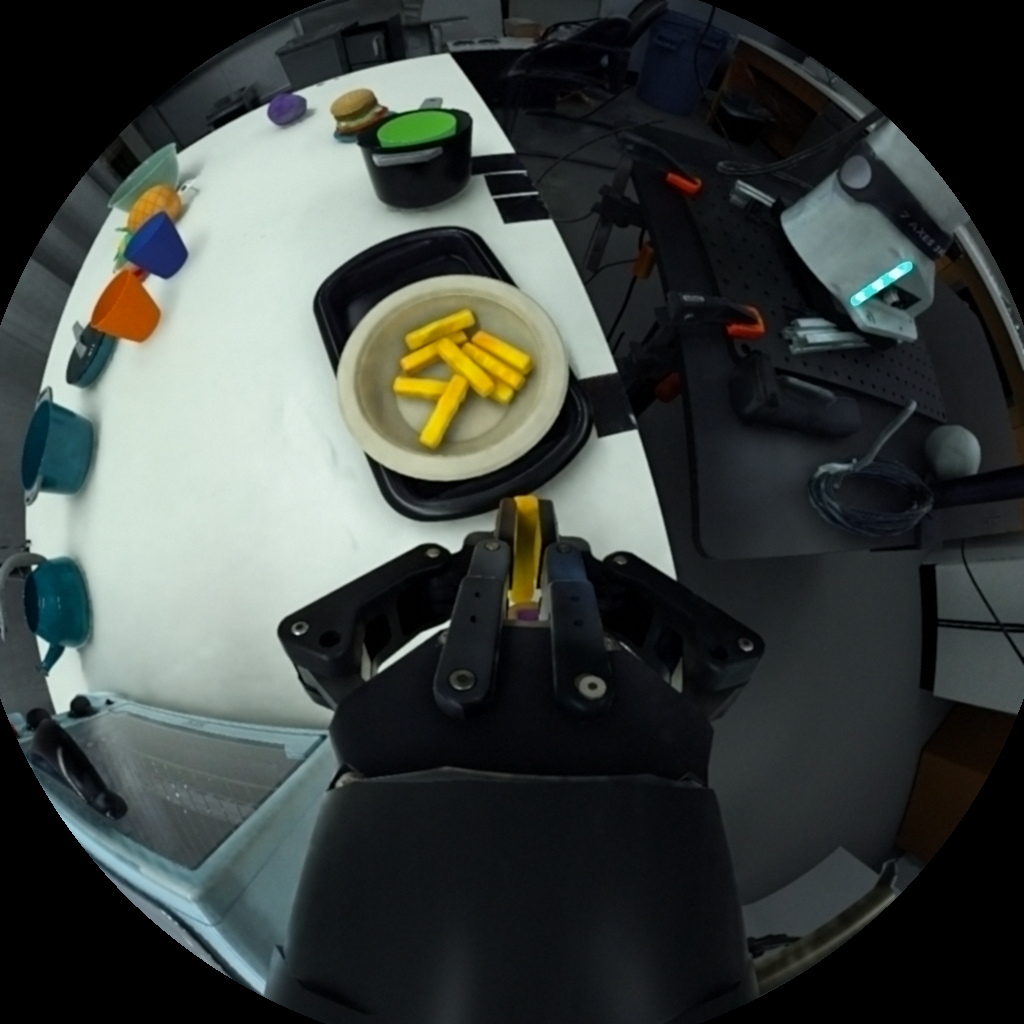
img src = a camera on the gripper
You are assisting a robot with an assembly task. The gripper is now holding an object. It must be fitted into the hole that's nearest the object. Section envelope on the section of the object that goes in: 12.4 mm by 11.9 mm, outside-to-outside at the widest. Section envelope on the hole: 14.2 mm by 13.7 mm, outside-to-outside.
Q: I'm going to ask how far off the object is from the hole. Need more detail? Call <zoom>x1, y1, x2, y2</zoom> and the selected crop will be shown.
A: <zoom>440, 510, 610, 680</zoom>
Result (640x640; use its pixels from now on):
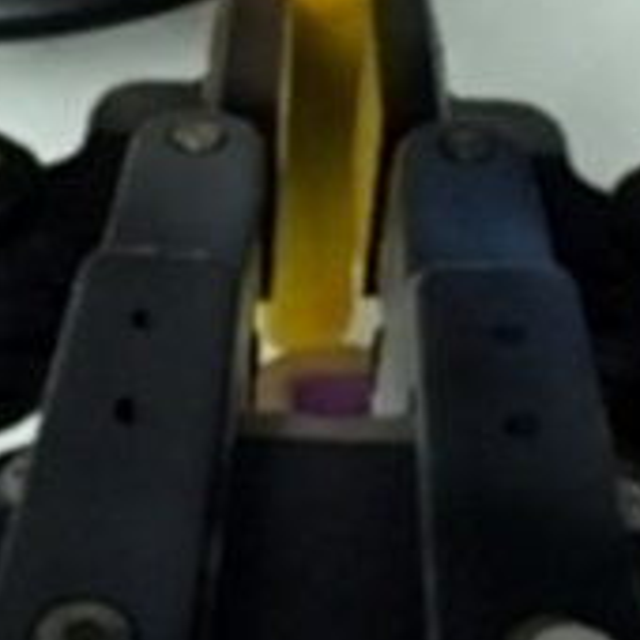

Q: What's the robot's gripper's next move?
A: Turn the object 11 degrees clockwise, as seen from its back end. Shift the object 7.2 mm to the right and 4.8 mm away from the viewer. Then guide it straight in.

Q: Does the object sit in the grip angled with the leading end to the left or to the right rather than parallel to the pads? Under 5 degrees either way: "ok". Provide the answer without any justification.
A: ok

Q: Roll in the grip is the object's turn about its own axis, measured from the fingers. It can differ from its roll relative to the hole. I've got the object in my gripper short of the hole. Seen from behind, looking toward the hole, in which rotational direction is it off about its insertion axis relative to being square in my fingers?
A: Counter-clockwise

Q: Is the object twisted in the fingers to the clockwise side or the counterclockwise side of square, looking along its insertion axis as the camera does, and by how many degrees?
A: the counterclockwise side, 14 degrees
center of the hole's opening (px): [342, 411]
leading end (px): [299, 327]
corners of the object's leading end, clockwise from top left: [250, 305], [329, 297], [349, 350], [267, 359]
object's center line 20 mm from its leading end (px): [308, 205]
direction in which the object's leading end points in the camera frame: [-0.05, 0.88, 0.47]
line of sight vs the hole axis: 45 degrees
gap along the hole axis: 19.2 mm
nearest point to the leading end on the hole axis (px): [355, 310]
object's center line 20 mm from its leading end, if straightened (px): [311, 206]
